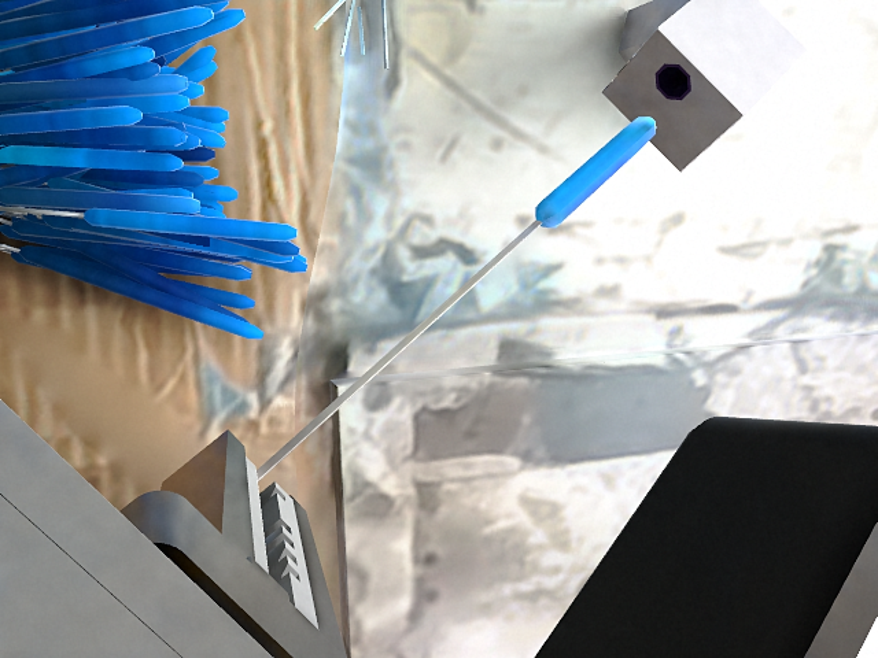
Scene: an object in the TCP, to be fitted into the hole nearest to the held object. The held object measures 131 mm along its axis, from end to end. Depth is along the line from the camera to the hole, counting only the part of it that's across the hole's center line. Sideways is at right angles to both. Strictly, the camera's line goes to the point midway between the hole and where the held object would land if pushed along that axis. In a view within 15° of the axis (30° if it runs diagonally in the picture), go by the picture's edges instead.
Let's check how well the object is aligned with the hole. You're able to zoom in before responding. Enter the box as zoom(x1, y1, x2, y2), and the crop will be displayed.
zoom(550, 0, 810, 260)
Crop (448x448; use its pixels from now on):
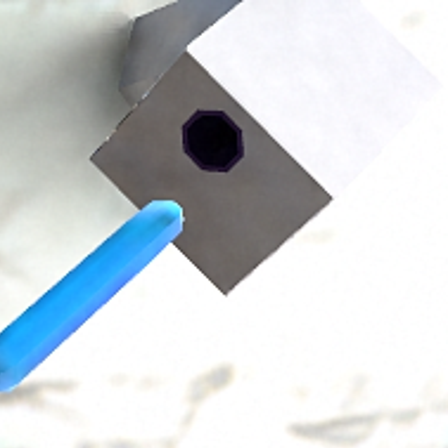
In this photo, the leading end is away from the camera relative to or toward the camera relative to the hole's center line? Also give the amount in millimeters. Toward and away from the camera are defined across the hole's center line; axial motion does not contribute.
11 mm toward
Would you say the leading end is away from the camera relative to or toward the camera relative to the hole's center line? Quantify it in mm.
11 mm toward
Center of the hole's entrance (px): (212, 141)
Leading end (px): (172, 212)
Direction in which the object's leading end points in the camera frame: [0.61, -0.56, 0.56]
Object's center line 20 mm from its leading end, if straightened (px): (94, 284)
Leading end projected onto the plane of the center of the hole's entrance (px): (277, 113)
